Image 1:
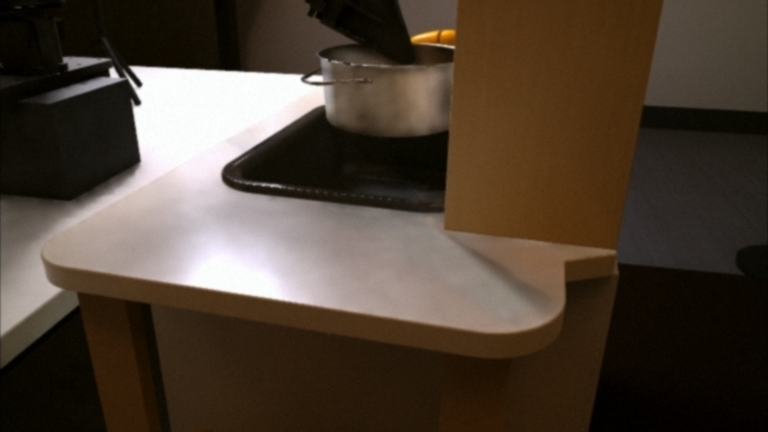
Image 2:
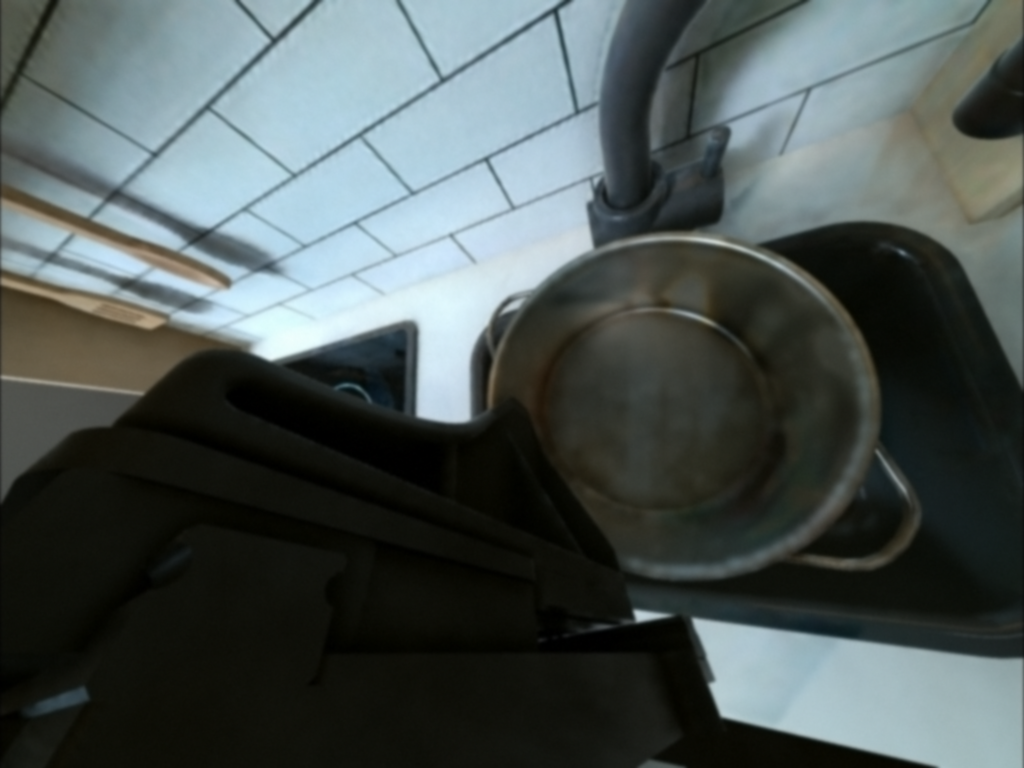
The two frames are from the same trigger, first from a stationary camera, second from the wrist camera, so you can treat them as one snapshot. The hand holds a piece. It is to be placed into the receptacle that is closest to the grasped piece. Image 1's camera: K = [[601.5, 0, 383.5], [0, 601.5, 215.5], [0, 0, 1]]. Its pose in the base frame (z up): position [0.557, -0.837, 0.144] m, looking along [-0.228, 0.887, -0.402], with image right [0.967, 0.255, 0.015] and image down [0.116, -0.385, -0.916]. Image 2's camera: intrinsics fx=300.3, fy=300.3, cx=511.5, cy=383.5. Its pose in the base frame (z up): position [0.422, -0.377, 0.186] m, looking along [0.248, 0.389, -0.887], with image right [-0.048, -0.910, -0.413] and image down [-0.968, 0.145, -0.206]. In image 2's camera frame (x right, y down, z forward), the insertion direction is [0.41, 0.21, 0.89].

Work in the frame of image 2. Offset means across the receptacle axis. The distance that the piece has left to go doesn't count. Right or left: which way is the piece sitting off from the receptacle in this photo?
left
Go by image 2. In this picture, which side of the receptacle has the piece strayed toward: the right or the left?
It has strayed toward the left.
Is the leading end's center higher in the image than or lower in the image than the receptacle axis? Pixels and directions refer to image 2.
higher
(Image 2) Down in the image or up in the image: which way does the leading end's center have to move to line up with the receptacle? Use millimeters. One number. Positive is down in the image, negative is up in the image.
7
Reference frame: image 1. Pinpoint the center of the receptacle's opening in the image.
(381, 140)
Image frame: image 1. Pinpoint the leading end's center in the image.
(394, 119)
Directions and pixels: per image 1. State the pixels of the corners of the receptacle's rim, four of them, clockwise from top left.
(218, 176), (332, 102), (496, 114), (463, 203)
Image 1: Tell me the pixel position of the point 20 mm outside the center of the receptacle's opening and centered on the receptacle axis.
(381, 115)
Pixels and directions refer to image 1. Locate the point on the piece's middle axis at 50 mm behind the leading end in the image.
(394, 56)
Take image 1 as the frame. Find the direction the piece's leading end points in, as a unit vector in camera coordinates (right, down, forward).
[0.00, 0.92, 0.40]
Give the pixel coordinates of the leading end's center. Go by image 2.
(641, 406)
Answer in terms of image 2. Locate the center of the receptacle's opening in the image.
(666, 422)
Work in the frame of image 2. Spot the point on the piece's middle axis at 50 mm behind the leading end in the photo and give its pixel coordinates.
(637, 389)
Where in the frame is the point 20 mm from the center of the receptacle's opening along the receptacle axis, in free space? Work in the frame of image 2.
(667, 418)
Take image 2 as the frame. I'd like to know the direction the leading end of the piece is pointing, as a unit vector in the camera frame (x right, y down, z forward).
[0.41, 0.19, 0.89]
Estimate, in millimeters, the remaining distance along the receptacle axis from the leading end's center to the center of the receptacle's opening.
15 mm
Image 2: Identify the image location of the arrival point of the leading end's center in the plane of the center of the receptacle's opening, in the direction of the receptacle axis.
(642, 410)
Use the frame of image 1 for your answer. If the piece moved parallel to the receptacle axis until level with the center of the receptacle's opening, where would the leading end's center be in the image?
(394, 137)
